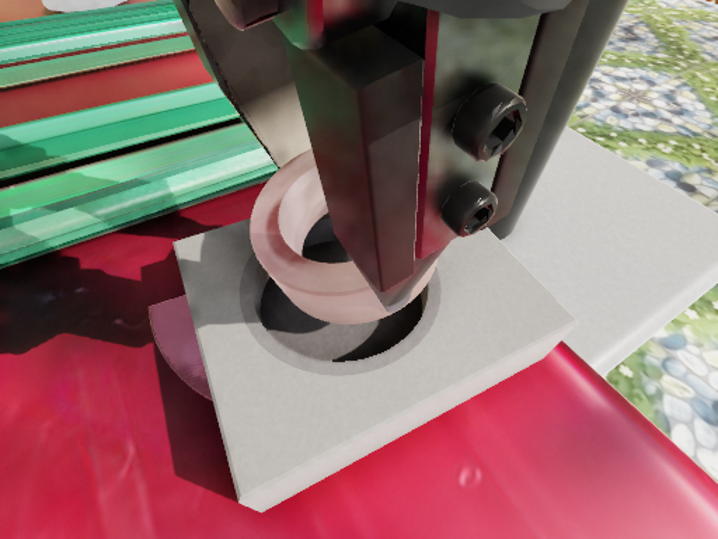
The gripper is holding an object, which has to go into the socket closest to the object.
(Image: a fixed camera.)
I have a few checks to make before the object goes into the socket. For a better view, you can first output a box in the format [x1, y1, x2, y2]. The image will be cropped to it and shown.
[140, 100, 460, 420]
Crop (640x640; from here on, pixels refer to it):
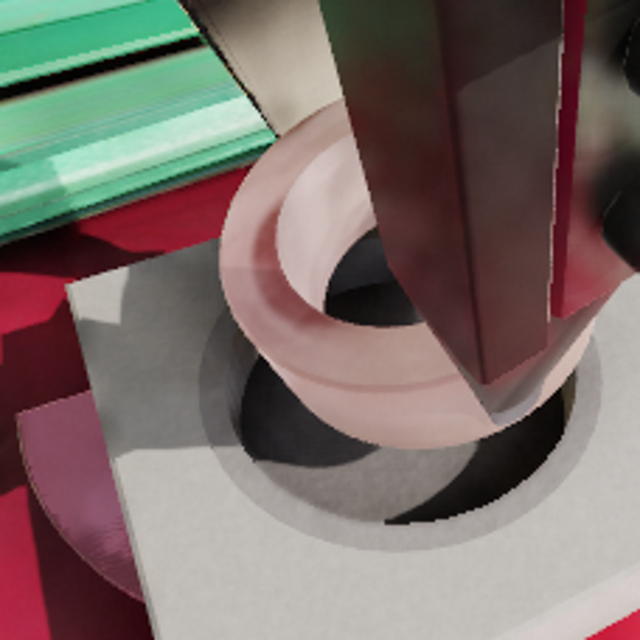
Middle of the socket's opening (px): [401, 359]
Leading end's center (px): [430, 294]
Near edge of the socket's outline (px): [401, 524]
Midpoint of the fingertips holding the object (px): [415, 284]
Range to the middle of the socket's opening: 9.6 cm
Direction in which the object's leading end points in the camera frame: [0.17, 0.47, 0.86]
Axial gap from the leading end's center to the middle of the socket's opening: 6.8 mm
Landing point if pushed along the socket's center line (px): [429, 327]
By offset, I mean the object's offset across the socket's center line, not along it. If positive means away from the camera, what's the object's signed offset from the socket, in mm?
+5.2 mm
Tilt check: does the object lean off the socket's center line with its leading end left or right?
Right
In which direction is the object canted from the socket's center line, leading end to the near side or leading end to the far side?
Far side
